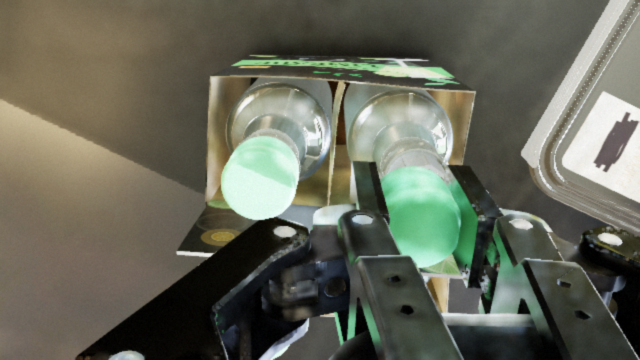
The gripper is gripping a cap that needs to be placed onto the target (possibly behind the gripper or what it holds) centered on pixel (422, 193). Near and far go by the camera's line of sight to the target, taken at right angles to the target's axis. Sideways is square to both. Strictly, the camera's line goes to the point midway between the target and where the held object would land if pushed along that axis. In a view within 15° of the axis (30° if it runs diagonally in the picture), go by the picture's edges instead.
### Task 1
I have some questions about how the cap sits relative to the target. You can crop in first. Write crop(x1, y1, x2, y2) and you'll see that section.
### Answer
crop(330, 120, 500, 290)
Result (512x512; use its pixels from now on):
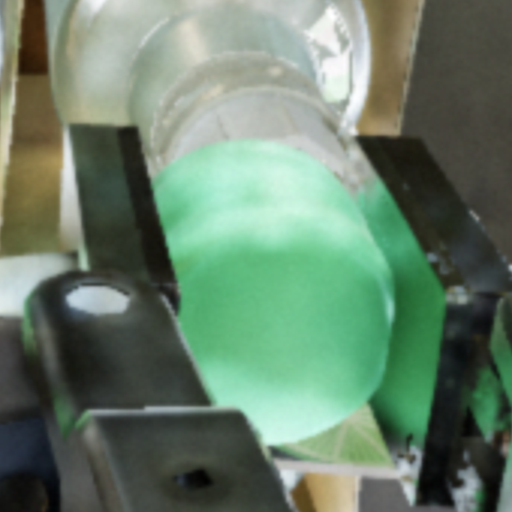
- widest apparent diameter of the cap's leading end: 244 px
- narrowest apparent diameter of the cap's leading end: 212 px
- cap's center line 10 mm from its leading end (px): [255, 295]
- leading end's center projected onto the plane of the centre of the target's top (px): [223, 207]
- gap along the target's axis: 12.7 mm

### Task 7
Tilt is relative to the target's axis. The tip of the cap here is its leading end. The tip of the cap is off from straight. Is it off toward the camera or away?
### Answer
toward

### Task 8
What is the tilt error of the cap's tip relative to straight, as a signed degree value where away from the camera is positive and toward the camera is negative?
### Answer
-6°
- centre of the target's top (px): [277, 220]
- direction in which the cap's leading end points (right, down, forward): [-0.02, -0.42, 0.91]

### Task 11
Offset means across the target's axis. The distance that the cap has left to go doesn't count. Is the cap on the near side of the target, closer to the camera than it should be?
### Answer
Yes

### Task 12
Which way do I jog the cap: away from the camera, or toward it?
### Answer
away
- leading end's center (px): [237, 249]
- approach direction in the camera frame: [0.03, -0.32, 0.95]
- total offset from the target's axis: 6.3 mm
